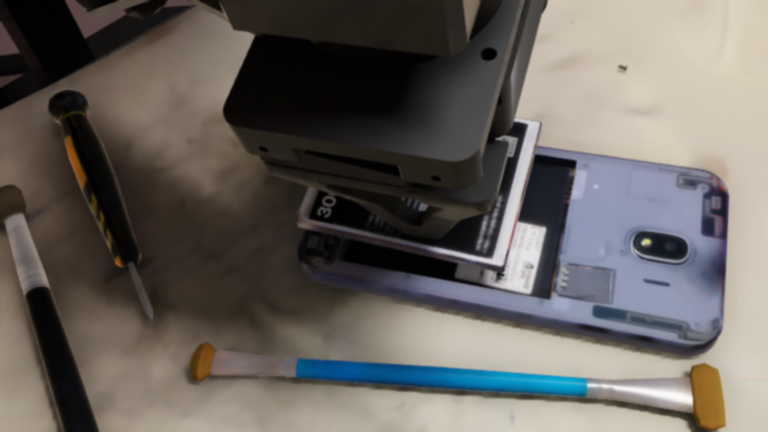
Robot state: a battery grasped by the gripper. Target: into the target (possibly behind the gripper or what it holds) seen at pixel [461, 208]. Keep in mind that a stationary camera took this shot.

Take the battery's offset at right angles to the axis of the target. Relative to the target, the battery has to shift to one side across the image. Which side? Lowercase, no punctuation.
right
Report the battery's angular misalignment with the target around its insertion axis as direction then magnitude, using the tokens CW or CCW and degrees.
CW 2.2
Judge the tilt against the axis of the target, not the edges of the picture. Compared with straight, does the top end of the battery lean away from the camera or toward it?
toward
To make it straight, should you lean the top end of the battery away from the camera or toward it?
away
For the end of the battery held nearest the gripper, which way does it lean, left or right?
left
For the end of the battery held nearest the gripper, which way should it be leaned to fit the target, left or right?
right
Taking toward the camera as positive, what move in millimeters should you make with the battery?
7.1 mm
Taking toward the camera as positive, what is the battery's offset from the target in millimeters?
-7.1 mm
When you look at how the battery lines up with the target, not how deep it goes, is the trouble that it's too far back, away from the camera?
Yes
